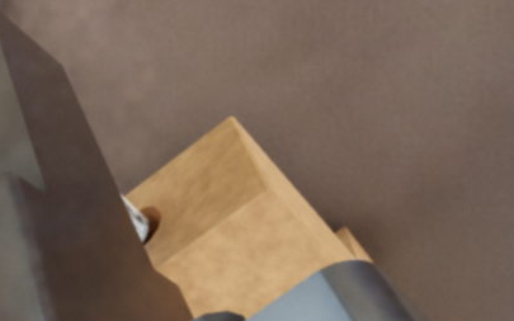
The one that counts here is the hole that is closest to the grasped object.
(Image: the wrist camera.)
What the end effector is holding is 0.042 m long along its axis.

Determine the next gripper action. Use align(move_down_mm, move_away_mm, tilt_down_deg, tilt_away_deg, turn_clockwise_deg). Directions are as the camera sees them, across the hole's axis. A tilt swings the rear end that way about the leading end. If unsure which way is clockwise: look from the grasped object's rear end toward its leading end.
align(-2.2, 2.7, 0, -6, 0)
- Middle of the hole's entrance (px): (137, 230)
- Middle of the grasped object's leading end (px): (129, 242)
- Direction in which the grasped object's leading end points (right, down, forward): [0.67, 0.67, 0.31]
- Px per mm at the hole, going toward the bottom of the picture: 6.2
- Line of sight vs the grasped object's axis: 66 deg
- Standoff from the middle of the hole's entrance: 1.2 mm
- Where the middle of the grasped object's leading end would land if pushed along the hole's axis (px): (133, 246)
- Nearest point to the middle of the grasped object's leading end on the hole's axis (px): (132, 226)
